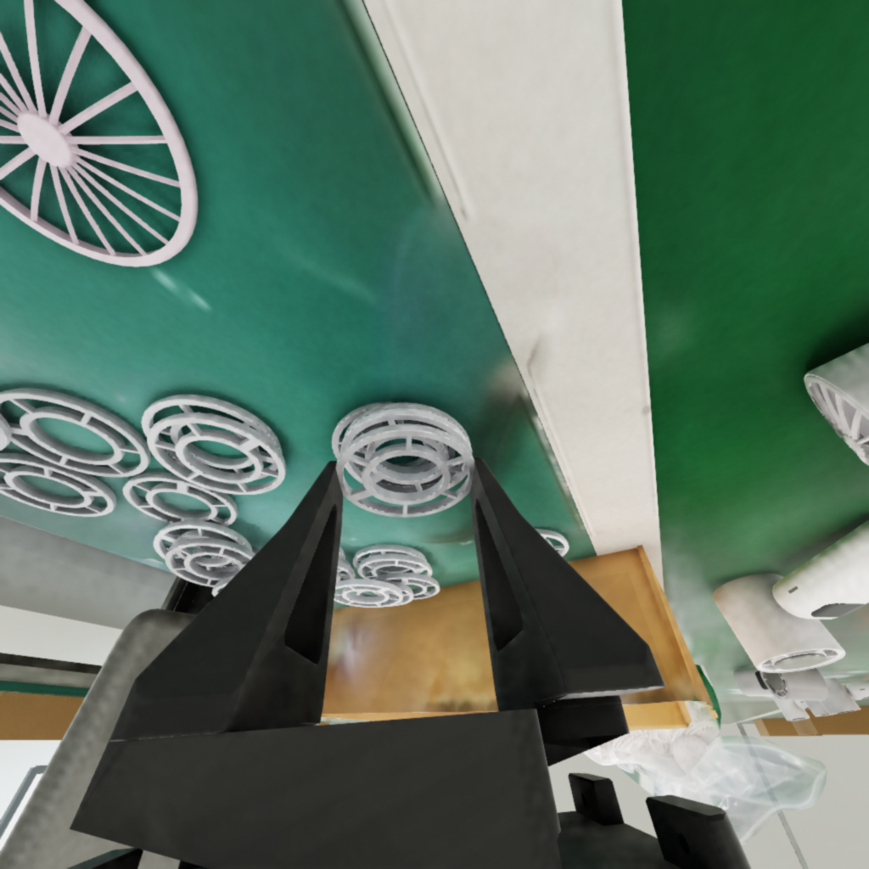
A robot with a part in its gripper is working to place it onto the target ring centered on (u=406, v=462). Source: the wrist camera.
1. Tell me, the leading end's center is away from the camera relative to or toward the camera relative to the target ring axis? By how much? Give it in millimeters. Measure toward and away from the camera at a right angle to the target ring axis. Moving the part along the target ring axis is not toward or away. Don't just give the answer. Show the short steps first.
Leading end at (406, 471), target ring at (406, 462)
Gap along the axis ≈ 6.0 mm
Pushed straight on, it lands at (407, 458)
Its miss has a component of 3.5 px toward the camera
Scale that way ≈ 1.54 px/mm
Offset = 3.5 / 1.54 = 2.3 mm
=> 2.3 mm toward

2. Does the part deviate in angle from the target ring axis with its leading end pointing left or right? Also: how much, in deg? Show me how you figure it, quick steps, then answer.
Leading end at (406, 471)
10 mm back along its center line: (406, 492)
If it were straight, that would be at (405, 493)
The difference has a component of 1.5 px right
At about 2.76 px/mm, that's 1.5 / 2.76 = 0.5 mm
Its back end leans asin(0.5 / 10) = 3° that way, so its leading end points left
=> 3° left

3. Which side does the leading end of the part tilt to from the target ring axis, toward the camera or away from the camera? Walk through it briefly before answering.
Leading end at (406, 471)
10 mm back along its center line: (406, 492)
If it were straight, that would be at (405, 493)
The difference has a component of 0.8 px toward the camera
At about 1.49 px/mm, that's 0.8 / 1.49 = 0.5 mm
Its back end leans asin(0.5 / 10) = 3° that way, so its leading end points away from the camera
=> away

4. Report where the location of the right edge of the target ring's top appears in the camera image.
(472, 466)

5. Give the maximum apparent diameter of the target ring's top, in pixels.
133

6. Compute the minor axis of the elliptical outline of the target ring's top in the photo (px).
81

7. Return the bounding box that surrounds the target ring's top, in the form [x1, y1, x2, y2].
[340, 415, 472, 497]

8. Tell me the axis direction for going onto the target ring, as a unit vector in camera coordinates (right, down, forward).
[0.00, -0.74, 0.67]

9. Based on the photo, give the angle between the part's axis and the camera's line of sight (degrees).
51

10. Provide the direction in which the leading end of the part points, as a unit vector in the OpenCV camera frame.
[-0.06, -0.71, 0.70]

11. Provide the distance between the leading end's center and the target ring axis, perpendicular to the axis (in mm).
2.3
